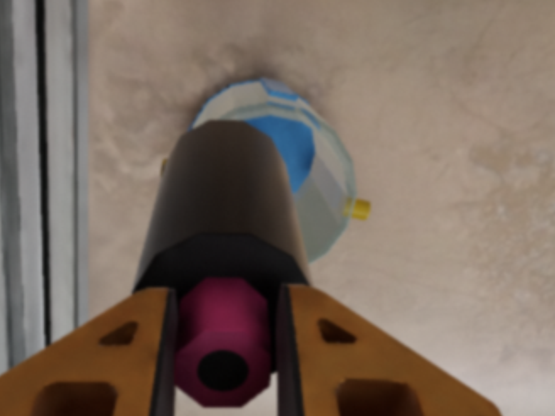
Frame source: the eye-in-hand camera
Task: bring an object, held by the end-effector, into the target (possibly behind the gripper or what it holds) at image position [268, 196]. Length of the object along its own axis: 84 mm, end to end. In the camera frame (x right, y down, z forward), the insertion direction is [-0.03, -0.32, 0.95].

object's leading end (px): (225, 177)
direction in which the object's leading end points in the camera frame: [-0.03, -0.45, 0.89]
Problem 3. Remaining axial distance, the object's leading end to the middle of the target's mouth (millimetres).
Hard to tell when looking along the axis: roughly 0 to 17 mm. A look from the side would help.
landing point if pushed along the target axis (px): (225, 170)
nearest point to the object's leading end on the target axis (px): (270, 204)
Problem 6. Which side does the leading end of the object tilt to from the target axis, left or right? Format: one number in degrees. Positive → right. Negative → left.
0.4
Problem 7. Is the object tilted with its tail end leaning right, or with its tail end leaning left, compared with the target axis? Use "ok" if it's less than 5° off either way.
ok
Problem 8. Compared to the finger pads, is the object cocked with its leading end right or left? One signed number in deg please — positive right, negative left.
0.1
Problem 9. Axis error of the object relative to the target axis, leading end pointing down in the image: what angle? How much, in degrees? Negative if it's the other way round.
-8.1
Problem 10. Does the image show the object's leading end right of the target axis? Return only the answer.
no
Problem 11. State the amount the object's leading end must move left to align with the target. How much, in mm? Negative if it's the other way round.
-12.1
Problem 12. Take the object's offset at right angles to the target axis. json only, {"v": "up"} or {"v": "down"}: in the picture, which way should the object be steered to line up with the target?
{"v": "down"}
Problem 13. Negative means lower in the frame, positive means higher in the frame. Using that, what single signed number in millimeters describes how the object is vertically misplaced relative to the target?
+7.5 mm
